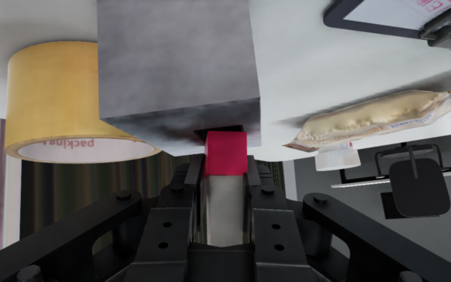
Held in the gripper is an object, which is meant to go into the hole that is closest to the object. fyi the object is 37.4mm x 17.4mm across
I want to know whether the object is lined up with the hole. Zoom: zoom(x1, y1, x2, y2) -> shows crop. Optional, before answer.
zoom(100, 60, 300, 260)
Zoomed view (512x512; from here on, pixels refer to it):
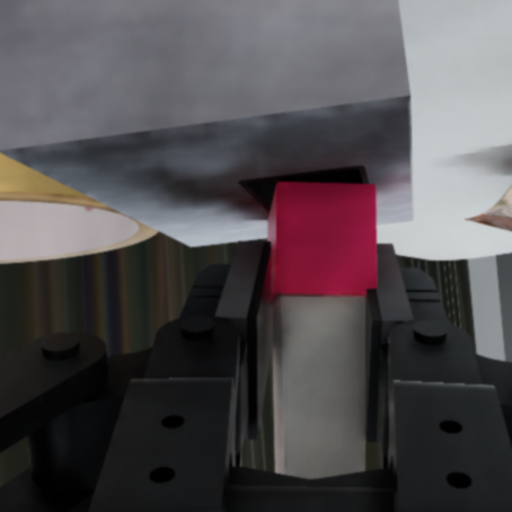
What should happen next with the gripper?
Swing the object's rear end 6° to the right, pivoting on its leading end. Roll it 13° anticlockwise, as seen from its rear end. Then slide it straight in.
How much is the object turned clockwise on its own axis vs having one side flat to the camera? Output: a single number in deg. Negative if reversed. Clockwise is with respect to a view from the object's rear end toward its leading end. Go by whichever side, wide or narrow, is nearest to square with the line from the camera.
6
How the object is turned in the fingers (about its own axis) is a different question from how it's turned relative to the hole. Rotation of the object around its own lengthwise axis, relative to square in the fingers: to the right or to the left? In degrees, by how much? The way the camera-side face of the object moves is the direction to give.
6° right
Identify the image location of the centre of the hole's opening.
(316, 198)
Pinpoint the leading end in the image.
(316, 204)
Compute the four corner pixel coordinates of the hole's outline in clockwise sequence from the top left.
(245, 182), (358, 168), (371, 210), (283, 221)
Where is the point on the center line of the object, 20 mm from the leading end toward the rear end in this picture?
(315, 306)
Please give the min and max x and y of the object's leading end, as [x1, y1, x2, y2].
[267, 181, 376, 222]
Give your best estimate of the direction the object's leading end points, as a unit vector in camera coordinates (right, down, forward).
[0.00, -0.98, 0.20]
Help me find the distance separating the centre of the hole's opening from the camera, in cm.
15.5 cm
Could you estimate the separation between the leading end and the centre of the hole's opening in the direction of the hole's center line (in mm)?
1.2
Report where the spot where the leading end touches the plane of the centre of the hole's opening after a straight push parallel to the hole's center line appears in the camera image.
(315, 198)
